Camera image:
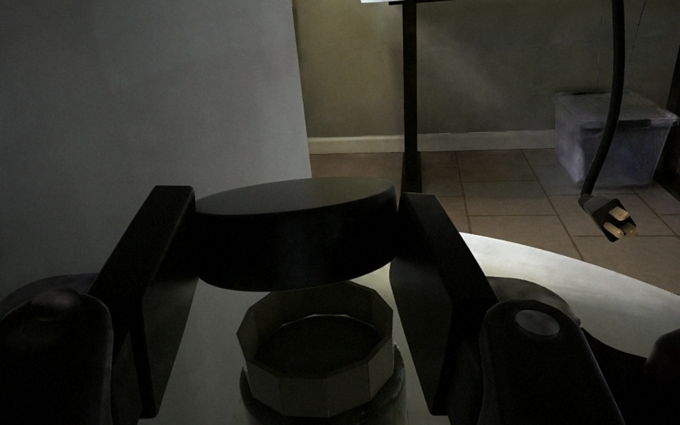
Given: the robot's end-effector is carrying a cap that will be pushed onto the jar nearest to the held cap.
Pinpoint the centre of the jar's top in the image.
[315, 321]
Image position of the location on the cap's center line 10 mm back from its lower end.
[293, 212]
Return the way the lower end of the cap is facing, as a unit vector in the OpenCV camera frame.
[0.10, 0.97, 0.20]
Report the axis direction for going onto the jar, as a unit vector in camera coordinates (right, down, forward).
[0.08, 0.90, 0.43]
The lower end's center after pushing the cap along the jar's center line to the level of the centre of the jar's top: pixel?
[309, 331]
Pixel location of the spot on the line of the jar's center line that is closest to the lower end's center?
[306, 248]
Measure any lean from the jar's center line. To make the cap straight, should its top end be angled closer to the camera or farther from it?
It should be angled closer to the camera.
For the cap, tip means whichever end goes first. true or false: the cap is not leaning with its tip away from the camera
true
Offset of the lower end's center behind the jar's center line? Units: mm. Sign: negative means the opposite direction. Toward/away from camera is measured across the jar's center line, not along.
-3.3
